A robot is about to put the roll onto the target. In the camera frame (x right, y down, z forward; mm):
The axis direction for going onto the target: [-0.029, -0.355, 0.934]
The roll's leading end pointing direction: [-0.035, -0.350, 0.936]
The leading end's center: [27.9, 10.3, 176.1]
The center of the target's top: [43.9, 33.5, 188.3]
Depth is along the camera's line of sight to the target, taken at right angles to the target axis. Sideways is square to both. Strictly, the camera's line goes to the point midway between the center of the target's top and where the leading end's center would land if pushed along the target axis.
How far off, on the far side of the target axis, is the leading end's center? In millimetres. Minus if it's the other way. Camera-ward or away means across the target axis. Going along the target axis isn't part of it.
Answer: -30

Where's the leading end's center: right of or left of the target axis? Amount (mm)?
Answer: left, 3 mm

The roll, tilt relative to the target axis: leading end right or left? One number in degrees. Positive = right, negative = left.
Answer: 0

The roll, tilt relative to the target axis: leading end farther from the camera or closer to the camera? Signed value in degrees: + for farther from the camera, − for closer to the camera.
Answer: 0
